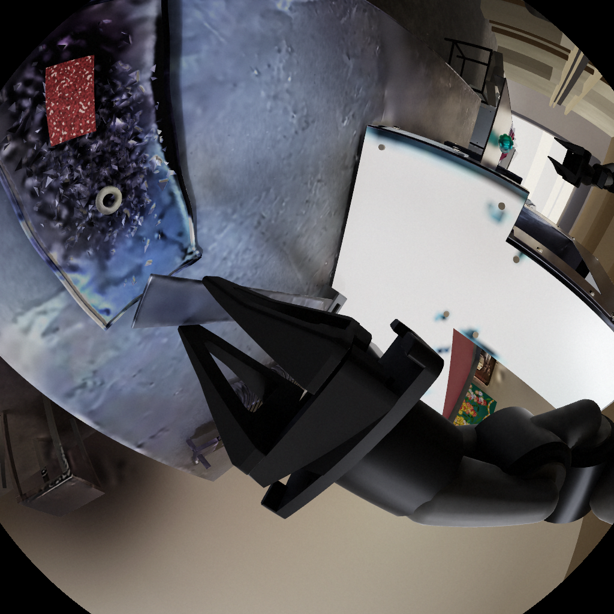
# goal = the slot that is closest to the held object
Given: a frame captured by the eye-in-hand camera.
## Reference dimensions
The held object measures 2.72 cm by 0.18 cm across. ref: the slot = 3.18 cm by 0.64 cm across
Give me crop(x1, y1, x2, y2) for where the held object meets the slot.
crop(290, 250, 390, 350)
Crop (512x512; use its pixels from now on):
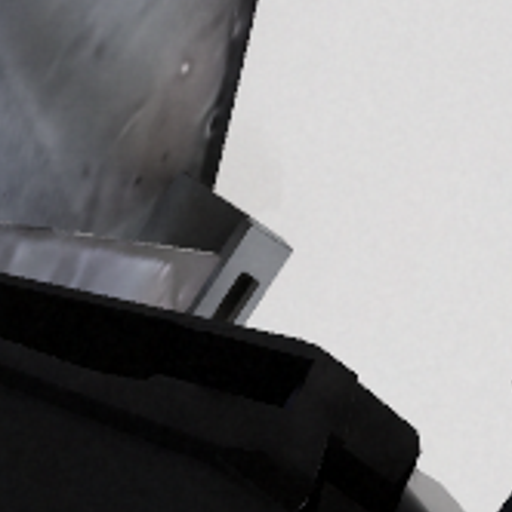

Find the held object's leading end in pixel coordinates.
[193, 294]

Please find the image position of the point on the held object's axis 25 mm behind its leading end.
[169, 293]

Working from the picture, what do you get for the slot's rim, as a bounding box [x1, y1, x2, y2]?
[181, 270, 260, 372]

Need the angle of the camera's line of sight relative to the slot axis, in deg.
11

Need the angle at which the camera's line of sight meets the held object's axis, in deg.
15

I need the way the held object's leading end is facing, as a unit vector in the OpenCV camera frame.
[0.33, 0.01, 0.94]

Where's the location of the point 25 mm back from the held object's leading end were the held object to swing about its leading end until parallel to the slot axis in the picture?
[196, 309]

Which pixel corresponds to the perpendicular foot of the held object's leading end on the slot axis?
[222, 325]

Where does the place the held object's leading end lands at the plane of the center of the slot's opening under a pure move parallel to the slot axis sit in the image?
[192, 291]

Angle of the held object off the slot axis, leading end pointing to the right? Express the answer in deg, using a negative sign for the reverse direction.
17

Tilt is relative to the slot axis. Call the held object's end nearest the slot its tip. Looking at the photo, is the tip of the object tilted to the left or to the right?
To the right.

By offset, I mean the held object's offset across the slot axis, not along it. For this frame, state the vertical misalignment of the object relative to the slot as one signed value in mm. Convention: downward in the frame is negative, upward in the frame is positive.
+8.8 mm

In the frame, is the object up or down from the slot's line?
It's up from the line in the frame.

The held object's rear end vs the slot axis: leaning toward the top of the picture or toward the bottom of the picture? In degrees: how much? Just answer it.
9 degrees up

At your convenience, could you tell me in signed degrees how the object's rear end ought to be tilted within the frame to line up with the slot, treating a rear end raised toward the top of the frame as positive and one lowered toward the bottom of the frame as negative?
-9°
